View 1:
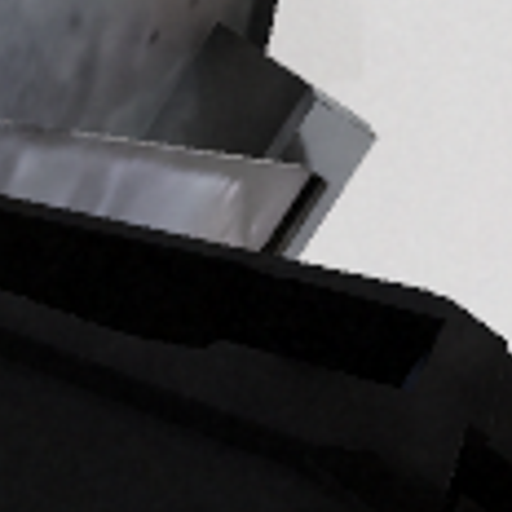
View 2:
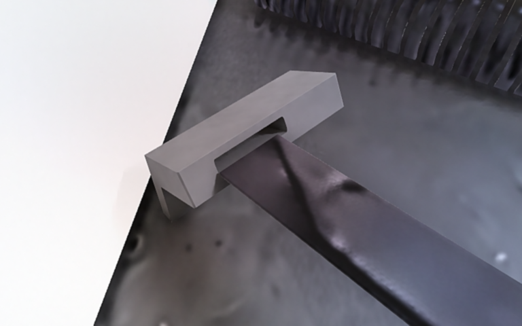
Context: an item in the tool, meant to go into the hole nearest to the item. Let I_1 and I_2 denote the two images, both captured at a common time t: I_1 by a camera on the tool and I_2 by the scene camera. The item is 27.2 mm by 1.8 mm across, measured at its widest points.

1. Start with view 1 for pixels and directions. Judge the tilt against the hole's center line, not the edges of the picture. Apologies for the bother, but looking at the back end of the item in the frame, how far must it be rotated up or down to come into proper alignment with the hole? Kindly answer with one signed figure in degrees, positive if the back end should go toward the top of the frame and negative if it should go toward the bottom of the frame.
-9.4°

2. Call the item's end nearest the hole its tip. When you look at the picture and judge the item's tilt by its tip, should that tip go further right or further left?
The tip should go further left.

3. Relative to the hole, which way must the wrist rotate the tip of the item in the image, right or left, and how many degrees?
Left, 16.6 degrees

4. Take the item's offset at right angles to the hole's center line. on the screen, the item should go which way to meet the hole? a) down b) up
a

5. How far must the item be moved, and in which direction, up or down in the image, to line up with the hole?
3.3 mm down
